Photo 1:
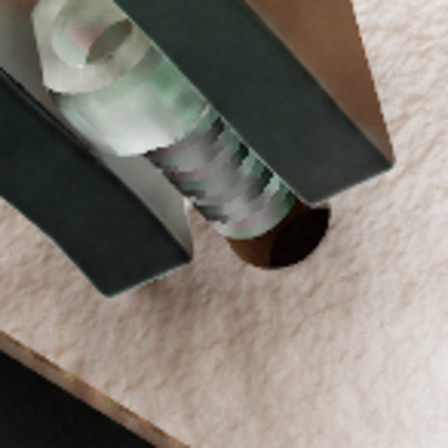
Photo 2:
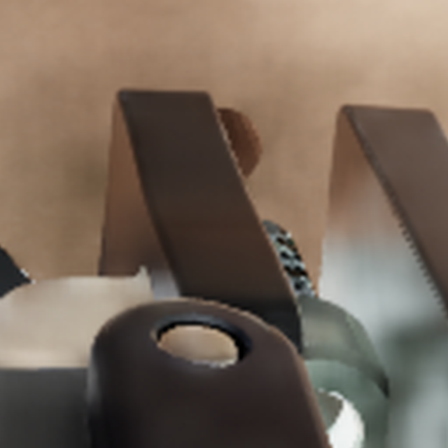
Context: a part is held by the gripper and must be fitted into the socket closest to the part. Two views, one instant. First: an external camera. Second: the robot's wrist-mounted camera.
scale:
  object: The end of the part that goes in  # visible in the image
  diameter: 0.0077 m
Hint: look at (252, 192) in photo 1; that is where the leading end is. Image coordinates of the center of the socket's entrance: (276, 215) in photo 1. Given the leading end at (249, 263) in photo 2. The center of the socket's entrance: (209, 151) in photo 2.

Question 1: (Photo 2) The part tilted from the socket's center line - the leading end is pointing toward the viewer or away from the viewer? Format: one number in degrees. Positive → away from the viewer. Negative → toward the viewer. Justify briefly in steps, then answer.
Leading end at (249, 263)
10 mm back along its center line: (272, 326)
If it were straight, that would be at (280, 353)
The difference has a component of 25.0 px toward the viewer
At about 10.44 px/mm, that's 25.0 / 10.44 = 2.4 mm
Its rear end leans asin(2.4 / 10) = 14° that way, so its leading end points away from the viewer
So: 14
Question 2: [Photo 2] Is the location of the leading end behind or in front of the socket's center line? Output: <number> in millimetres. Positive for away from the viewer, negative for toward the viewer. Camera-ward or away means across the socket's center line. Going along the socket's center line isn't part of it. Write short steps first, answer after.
Photo 2: leading end at (249, 263), socket at (209, 151)
Photo 1: leading end at (252, 192), socket at (276, 215)
Let g be the gap along the axis, d the offset away from photo 2's camera, and s the offset to the right in photo 2
s ≈ 0.0 mm
In photo 2 it looks 9.0 mm out along the axis: 0.63 g + 0.78 d = 9.0
In photo 1 it looks 2.5 mm out along the axis: 0.43 g - 0.9 d - 0.04 s = 2.5
Solving: g = 11.1 mm, d = 2.5 mm
So: 2.5
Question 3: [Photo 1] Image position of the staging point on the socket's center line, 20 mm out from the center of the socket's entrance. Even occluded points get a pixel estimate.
(192, 131)
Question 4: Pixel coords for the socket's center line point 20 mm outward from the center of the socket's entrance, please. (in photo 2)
(267, 317)
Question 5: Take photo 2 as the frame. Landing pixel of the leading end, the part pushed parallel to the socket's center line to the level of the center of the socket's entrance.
(218, 174)
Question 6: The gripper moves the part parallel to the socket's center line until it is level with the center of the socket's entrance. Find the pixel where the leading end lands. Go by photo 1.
(297, 237)
